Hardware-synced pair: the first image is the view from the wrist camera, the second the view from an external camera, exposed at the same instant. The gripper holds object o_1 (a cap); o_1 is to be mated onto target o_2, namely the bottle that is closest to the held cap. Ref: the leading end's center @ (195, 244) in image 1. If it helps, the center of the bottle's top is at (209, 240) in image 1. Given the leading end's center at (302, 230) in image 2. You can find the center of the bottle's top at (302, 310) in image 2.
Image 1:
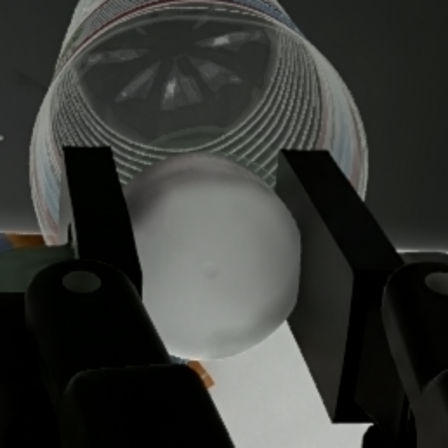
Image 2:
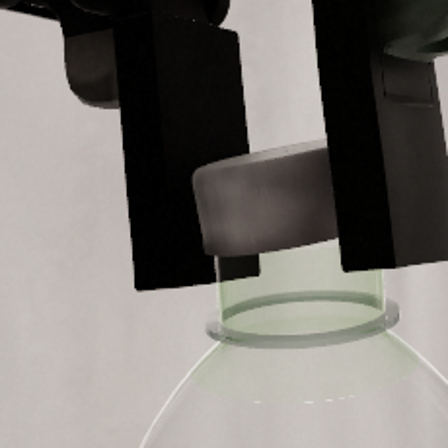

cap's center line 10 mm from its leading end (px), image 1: (208, 267)
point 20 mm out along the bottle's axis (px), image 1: (217, 291)
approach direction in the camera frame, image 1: [0.07, -0.22, 0.97]
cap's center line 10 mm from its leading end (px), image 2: (288, 159)
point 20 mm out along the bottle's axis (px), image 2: (294, 171)
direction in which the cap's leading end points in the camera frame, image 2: [0.19, 0.98, 0.05]
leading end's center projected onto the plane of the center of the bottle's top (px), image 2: (307, 319)
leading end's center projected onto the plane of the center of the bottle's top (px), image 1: (191, 216)
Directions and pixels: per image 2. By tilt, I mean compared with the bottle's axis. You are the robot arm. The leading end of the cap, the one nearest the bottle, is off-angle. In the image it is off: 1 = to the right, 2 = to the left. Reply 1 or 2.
1
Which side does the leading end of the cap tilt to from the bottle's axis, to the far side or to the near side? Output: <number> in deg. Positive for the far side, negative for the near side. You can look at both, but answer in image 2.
-1
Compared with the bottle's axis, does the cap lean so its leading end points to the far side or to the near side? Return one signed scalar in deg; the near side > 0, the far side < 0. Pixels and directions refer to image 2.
+1
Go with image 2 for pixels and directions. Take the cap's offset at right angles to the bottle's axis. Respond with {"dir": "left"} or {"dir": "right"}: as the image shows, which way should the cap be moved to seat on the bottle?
{"dir": "left"}
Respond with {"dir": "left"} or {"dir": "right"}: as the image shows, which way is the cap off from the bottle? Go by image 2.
{"dir": "right"}
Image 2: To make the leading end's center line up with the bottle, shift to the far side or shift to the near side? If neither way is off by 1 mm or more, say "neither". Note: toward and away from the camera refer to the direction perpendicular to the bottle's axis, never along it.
far side
